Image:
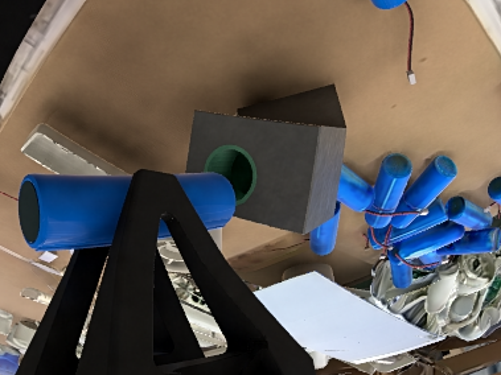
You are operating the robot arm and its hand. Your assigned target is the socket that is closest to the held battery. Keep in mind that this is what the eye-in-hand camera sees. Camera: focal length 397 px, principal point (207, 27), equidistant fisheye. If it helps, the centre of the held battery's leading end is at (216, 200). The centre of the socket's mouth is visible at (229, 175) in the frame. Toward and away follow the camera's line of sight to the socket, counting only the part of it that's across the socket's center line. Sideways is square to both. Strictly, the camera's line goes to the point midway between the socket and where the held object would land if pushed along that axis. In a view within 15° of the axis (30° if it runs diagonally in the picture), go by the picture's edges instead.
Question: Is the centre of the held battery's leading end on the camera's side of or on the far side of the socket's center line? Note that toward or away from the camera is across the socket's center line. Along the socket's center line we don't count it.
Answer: camera's side

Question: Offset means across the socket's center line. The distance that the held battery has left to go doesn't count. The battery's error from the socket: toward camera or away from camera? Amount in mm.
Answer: Toward camera, 5 mm.

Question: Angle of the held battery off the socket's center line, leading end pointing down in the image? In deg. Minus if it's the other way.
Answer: +2

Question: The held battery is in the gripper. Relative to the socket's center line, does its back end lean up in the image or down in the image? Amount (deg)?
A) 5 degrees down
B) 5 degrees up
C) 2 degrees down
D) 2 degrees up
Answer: D

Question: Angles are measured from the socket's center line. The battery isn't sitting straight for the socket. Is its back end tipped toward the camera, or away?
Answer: Away

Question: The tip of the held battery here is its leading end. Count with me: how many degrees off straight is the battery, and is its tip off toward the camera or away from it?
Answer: 11 degrees, toward the camera.
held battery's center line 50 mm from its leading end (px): (102, 210)
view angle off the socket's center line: 31 degrees
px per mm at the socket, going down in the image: 2.2
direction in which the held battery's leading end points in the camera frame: [0.72, 0.21, 0.67]
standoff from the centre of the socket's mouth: 21 mm
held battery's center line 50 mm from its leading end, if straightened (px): (121, 215)
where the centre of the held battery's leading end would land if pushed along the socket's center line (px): (242, 195)
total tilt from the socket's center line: 11 degrees
